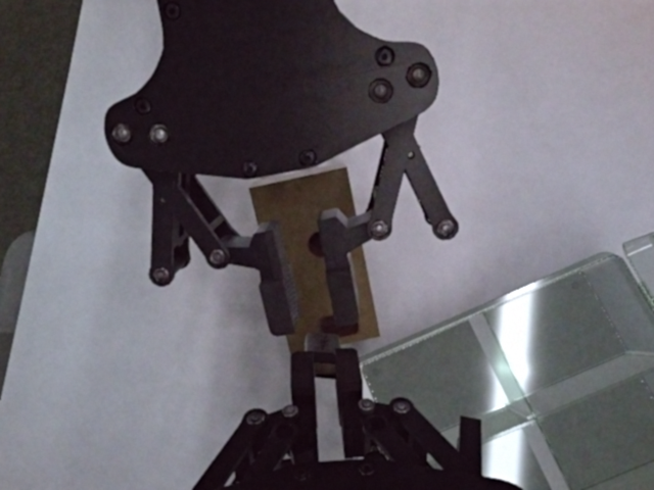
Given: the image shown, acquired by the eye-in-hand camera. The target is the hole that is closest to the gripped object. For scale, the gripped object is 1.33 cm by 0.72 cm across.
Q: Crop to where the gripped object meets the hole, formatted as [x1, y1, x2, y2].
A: [240, 250, 420, 430]
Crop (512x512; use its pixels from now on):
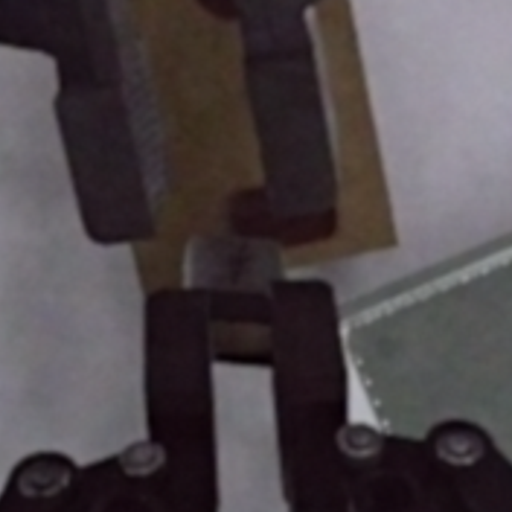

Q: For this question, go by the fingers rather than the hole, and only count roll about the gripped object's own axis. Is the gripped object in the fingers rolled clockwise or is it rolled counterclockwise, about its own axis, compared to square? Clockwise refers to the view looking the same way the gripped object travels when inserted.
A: Clockwise

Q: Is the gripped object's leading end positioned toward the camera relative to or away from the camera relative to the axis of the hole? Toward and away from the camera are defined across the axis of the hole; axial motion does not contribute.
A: Toward

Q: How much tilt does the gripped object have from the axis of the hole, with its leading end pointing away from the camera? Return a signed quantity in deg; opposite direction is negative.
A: -1

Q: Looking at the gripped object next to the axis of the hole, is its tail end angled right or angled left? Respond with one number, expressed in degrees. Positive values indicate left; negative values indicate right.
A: 0

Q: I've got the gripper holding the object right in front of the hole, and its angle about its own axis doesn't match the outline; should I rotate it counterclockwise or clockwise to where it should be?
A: Rotate it 19° counterclockwise.

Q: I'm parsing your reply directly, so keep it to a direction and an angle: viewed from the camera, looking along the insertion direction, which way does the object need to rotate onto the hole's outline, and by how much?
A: counterclockwise 19°

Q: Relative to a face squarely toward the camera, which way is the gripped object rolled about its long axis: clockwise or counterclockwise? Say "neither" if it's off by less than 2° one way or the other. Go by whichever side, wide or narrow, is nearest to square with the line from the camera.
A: Clockwise
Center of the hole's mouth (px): (281, 215)
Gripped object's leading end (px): (233, 260)
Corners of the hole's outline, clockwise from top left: (221, 194), (328, 171), (341, 236), (236, 259)
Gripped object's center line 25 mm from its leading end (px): (243, 355)
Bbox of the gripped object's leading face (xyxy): [182, 231, 285, 288]
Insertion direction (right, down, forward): [-0.05, -0.24, 0.97]
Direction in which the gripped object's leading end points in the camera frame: [-0.05, -0.26, 0.96]
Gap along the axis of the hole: 3.3 cm
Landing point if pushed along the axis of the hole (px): (225, 169)
